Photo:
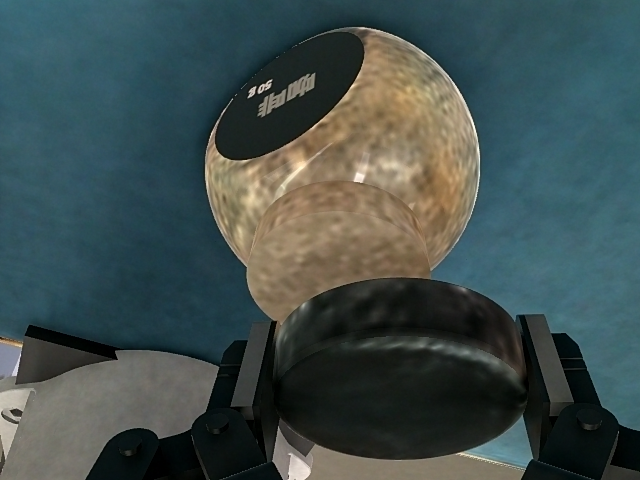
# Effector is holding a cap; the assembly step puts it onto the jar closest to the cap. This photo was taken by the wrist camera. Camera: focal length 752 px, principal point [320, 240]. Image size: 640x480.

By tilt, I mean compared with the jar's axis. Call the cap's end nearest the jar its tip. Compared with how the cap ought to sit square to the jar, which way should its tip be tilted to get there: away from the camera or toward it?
Away from the camera
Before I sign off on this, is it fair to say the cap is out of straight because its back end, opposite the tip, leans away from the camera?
Yes
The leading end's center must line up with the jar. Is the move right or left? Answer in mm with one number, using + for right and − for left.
-16
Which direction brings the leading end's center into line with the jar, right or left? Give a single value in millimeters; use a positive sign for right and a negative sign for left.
-16
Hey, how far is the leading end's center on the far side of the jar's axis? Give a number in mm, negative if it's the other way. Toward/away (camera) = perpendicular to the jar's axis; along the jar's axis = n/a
0
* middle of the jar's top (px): [338, 281]
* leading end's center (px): [397, 351]
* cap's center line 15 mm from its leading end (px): [398, 401]
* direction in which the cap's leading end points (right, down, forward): [0.04, -0.76, 0.65]
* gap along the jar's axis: 26 mm
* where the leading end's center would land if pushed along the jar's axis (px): [393, 280]
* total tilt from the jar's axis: 6°
